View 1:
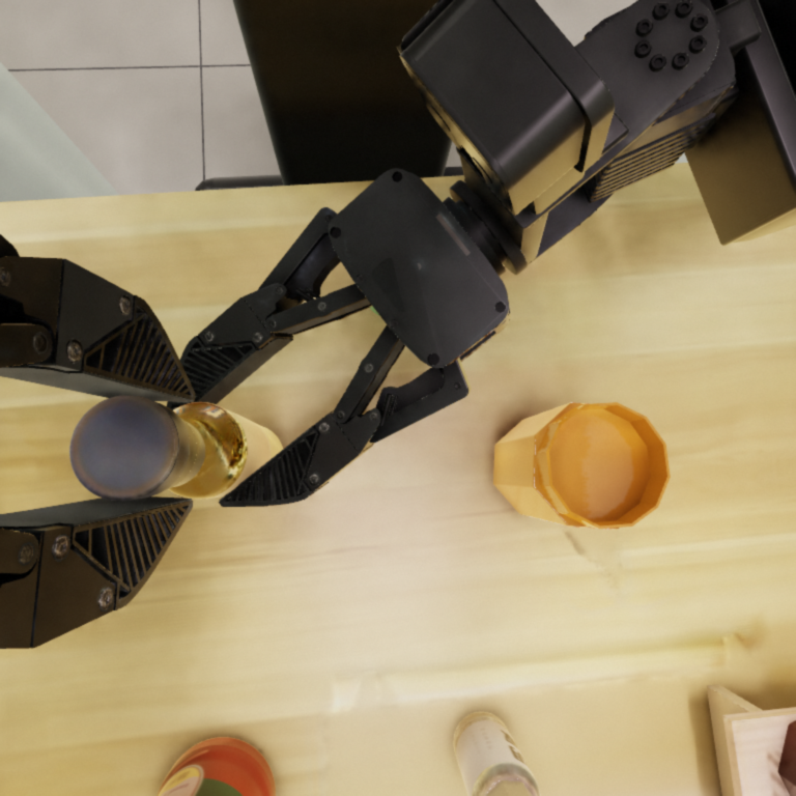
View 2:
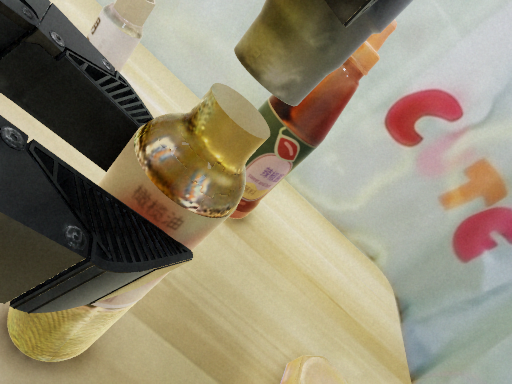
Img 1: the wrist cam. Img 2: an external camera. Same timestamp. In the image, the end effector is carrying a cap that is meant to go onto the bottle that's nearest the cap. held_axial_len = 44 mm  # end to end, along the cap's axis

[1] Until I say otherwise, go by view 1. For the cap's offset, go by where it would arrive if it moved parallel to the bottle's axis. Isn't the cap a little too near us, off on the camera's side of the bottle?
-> Yes
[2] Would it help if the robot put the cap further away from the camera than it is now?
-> Yes
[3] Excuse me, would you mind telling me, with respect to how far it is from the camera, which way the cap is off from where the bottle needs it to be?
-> Too near the camera
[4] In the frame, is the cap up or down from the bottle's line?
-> It's down from the line in the frame.
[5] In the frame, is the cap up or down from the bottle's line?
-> It's down from the line in the frame.
